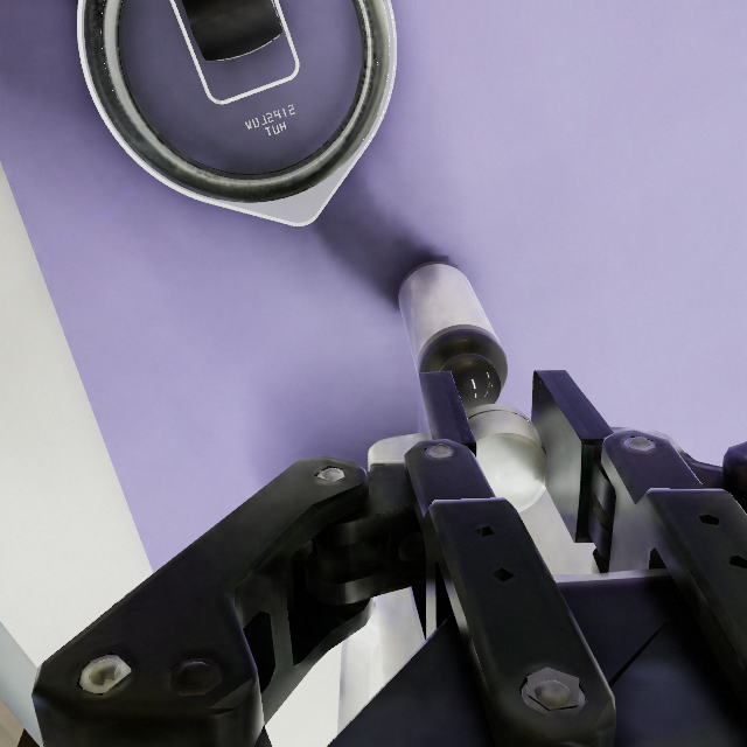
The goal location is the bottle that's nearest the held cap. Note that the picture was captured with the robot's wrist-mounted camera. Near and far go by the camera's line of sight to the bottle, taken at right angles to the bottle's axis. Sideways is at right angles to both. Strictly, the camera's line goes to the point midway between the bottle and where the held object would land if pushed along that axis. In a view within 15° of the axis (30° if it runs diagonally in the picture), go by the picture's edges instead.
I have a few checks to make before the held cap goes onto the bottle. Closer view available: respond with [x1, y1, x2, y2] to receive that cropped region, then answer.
[360, 290, 580, 510]
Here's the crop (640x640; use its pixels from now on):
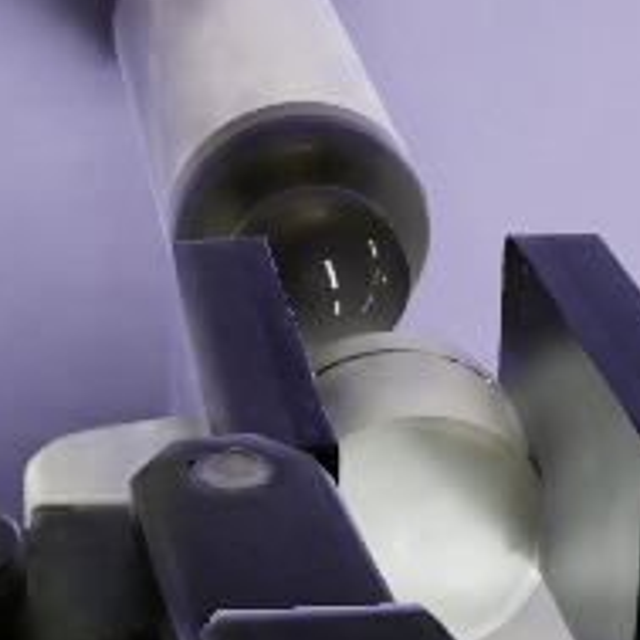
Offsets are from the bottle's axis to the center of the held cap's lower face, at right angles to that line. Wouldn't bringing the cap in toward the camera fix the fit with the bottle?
Yes
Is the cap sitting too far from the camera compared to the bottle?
Yes
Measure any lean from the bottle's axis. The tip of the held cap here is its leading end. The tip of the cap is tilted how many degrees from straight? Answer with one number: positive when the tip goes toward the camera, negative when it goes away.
-4°
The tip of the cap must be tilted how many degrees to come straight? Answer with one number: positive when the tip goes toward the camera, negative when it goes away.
+4°
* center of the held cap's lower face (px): (379, 453)
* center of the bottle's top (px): (319, 290)
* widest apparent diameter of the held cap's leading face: 277 px
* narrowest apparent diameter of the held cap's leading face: 237 px
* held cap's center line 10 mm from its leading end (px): (404, 518)
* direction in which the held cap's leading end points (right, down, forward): [-0.04, -0.40, 0.92]
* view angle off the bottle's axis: 30°
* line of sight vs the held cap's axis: 31°
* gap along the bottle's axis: 24.2 mm
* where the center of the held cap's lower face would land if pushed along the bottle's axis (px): (325, 306)
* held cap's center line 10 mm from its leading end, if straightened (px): (406, 525)
